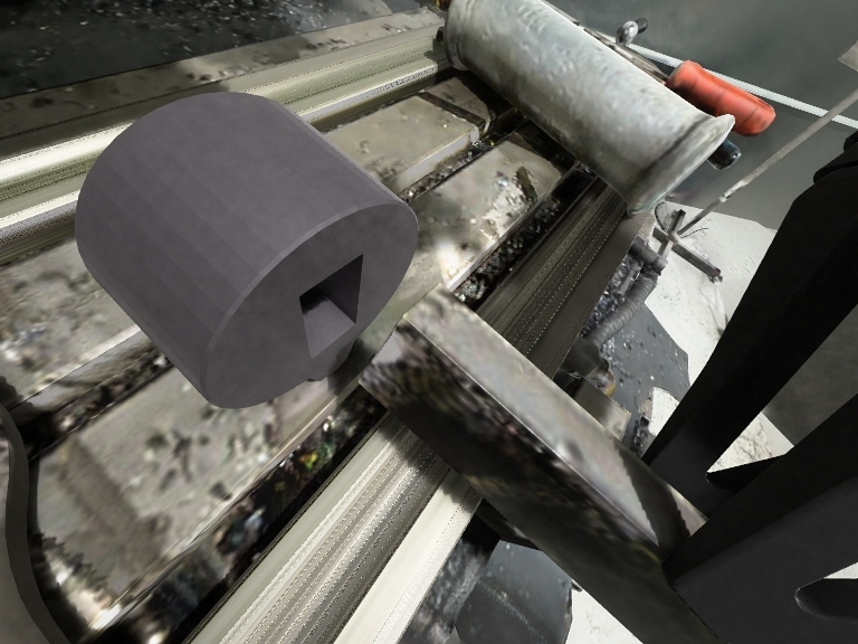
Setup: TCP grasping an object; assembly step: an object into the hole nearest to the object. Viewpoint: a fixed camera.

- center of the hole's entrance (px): (334, 313)
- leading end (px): (394, 335)
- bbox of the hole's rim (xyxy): [299, 253, 363, 360]
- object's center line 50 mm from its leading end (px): (558, 483)
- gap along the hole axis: 15 mm
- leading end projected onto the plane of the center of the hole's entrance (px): (349, 294)
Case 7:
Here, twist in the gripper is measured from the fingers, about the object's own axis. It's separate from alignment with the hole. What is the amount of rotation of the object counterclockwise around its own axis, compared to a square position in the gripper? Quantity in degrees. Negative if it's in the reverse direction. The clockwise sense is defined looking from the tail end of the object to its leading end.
+25
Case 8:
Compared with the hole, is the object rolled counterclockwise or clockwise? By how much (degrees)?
clockwise, 13°
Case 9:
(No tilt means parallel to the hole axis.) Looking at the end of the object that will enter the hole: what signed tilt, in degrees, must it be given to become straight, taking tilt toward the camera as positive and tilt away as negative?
-6°
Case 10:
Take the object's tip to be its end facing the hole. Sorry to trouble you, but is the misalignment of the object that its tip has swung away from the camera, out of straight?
No
